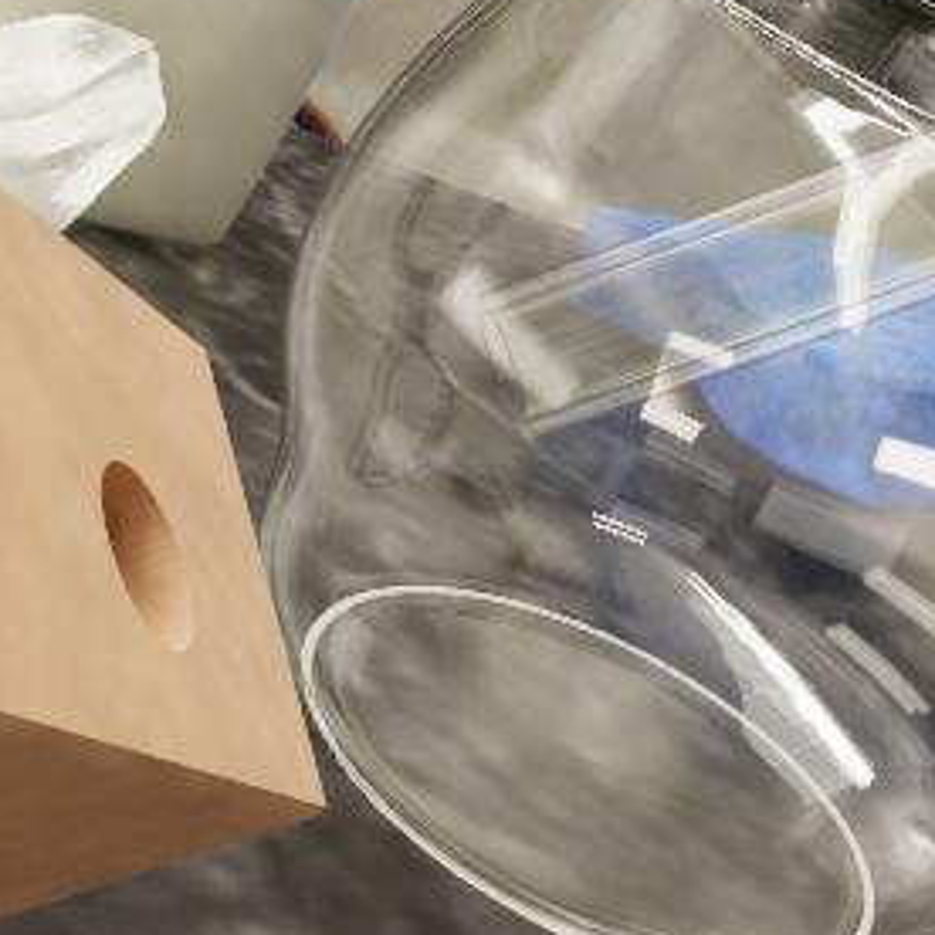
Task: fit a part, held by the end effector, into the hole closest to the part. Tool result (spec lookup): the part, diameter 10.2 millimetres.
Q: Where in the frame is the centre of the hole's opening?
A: (149, 556)

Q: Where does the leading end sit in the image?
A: (503, 369)

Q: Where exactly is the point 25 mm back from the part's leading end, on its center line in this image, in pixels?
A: (875, 234)

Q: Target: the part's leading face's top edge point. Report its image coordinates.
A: (477, 295)

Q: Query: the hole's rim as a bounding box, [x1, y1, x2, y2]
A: [101, 460, 194, 652]

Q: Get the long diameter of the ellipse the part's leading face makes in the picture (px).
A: 157 px

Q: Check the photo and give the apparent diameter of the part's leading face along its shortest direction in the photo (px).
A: 22 px

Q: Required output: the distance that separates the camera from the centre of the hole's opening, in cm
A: 14.9 cm

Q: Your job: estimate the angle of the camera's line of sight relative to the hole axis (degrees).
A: 72°

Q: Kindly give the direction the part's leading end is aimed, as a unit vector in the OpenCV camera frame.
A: [-0.92, 0.30, 0.23]

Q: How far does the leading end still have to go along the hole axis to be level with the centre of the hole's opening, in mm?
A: 27.7 mm

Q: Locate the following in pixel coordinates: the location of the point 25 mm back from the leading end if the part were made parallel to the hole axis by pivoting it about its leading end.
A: (874, 232)

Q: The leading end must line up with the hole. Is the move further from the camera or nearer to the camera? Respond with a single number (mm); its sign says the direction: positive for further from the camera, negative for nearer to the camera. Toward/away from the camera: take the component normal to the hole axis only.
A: 1.0

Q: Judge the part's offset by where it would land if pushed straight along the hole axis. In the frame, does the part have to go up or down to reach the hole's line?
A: It has to go down in the frame.

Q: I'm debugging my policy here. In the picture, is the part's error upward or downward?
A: Upward
